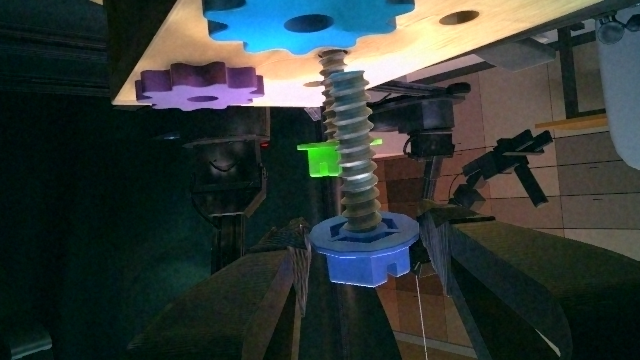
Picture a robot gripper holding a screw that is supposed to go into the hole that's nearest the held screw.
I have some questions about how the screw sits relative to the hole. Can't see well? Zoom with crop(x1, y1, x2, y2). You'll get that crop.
crop(190, 0, 500, 310)
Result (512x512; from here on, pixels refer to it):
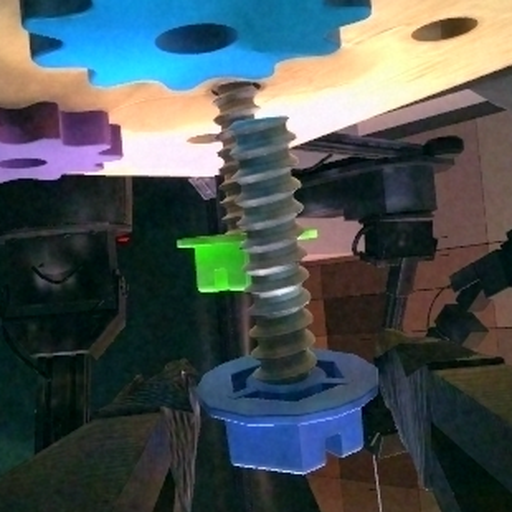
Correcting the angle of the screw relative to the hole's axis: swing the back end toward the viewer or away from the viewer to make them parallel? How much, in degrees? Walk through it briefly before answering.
If it were straight, the screw would be seen about 76° from end-on
It's seen about 91° from end-on
Its back end leans 91 - 76 = 15° away from the viewer, so its leading end points toward the viewer
Answer: toward, 15°
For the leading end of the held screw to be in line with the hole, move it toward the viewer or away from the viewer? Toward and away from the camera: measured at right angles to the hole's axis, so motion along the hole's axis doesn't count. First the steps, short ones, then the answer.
Leading end at (256, 118), hole at (196, 40)
Gap along the axis ≈ 11.2 mm
Pushed straight in, it lands at (250, 52)
Its miss has a component of 17.9 px away from the viewer
Scale that way ≈ 2.1 px/mm
Offset = 17.9 / 2.1 = 8.5 mm
Answer: toward
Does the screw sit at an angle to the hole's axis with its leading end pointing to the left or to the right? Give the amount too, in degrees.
left, 1°
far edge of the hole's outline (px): (199, 54)
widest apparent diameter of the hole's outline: 84 px
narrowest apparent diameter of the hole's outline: 30 px
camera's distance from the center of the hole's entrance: 12.4 cm
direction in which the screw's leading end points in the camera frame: [-0.12, -0.96, -0.24]
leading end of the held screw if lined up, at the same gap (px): (203, 111)
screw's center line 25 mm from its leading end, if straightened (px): (271, 265)
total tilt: 14°
